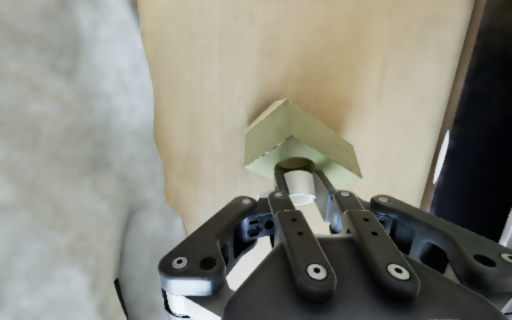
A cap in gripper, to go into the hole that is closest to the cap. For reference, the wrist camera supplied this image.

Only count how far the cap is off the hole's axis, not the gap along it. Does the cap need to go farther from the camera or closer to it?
Closer to the camera, by 7.3 mm.
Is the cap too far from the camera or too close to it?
Too far from the camera, by 7.3 mm.
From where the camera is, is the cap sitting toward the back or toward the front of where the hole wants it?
back
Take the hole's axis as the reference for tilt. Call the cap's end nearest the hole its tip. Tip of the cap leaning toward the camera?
Yes
